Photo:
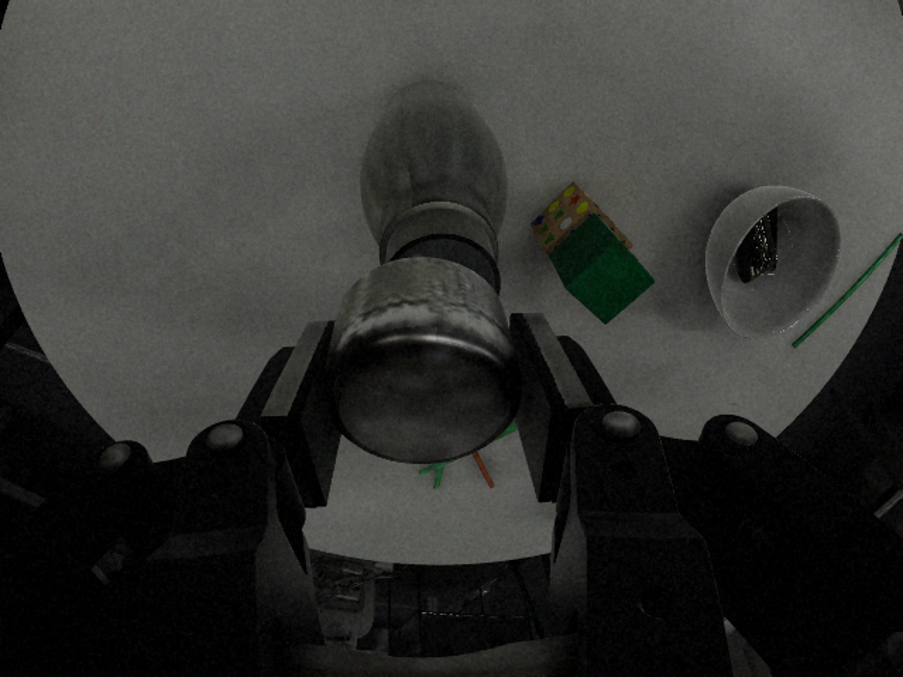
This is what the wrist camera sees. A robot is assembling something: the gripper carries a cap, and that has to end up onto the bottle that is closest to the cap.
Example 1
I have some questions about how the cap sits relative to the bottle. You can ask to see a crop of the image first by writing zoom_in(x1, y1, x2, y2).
zoom_in(270, 120, 600, 450)
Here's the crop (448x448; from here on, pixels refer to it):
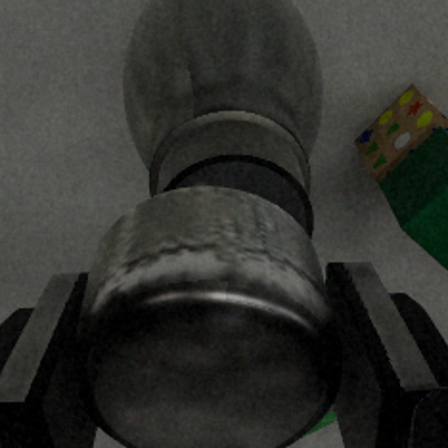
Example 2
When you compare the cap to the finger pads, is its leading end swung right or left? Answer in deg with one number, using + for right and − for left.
0
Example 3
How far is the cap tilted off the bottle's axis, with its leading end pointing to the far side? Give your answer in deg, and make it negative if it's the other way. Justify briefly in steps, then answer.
If it were straight, the cap would be seen about 37° from end-on
It's seen about 38° from end-on
Its back end leans 38 - 37 = 1° to the far side, so its leading end points to the near side
Answer: -1
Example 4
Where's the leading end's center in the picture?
[205, 282]
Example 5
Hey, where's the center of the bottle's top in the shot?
[233, 228]
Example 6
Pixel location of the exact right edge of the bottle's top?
[314, 224]
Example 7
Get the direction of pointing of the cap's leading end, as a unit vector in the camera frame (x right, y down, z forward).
[-0.07, -0.63, 0.77]
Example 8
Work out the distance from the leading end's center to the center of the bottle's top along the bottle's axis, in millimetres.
18.6
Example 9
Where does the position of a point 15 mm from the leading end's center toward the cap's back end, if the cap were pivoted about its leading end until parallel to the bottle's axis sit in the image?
[206, 341]
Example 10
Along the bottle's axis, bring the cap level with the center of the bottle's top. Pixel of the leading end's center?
[204, 226]
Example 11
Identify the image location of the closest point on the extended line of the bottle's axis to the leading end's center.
[238, 284]
